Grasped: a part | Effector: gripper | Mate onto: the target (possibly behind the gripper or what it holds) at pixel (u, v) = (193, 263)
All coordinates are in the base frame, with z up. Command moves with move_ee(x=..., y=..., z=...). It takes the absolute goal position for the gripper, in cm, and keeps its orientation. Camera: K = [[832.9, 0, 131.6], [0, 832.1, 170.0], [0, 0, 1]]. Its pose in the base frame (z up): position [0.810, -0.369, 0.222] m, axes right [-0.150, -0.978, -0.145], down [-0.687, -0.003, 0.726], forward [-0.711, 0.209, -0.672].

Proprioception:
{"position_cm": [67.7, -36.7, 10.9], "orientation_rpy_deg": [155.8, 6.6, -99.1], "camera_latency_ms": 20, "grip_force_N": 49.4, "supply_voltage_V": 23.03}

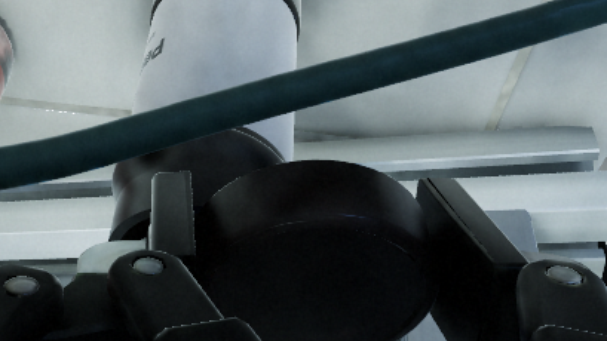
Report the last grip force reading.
49.4 N

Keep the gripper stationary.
move_ee(x=67.7, y=-36.7, z=10.9)

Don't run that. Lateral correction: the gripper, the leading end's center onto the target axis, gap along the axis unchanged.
move_ee(x=65.6, y=-34.2, z=10.9)
